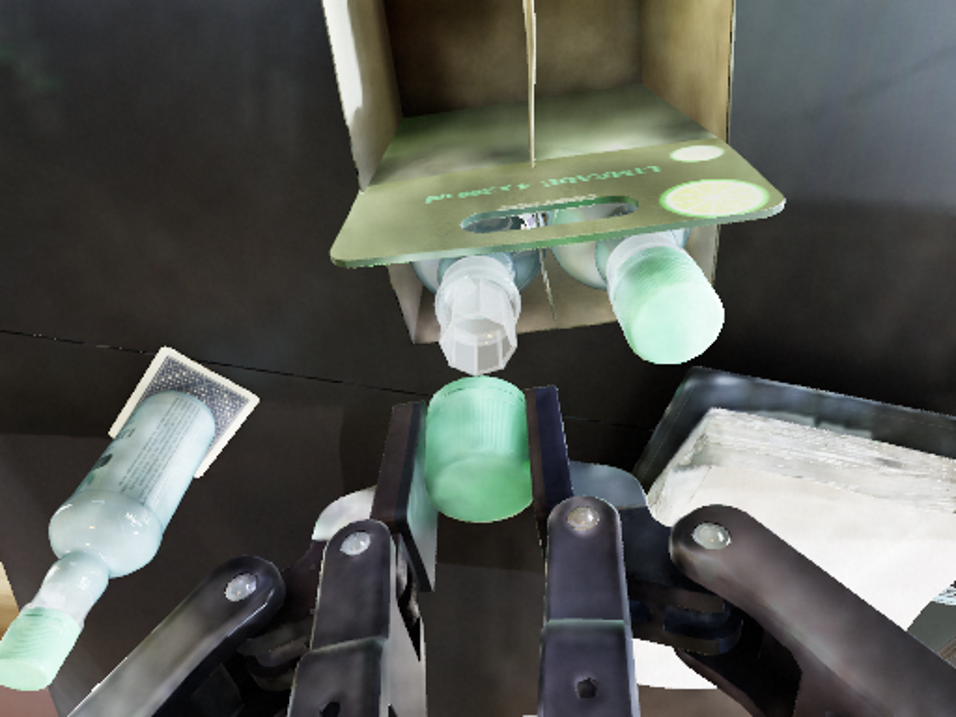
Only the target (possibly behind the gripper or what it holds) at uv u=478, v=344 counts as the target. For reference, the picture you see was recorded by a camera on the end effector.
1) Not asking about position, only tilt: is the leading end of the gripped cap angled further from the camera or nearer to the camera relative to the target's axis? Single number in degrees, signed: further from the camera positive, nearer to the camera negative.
-6
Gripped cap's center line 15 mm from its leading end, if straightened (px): [479, 457]
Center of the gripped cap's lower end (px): [479, 414]
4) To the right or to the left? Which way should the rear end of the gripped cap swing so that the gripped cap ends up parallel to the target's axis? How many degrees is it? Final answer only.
1° left
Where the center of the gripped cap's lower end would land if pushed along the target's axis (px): [478, 361]
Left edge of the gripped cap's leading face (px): [427, 415]
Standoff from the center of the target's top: 22.5 mm
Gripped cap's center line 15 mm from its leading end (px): [480, 462]
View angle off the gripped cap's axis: 45°
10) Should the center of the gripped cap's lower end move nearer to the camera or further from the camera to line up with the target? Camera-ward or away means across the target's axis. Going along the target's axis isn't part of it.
Nearer
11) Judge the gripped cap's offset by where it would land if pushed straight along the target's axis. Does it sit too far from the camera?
Yes.
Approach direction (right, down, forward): [-0.01, -0.56, 0.83]
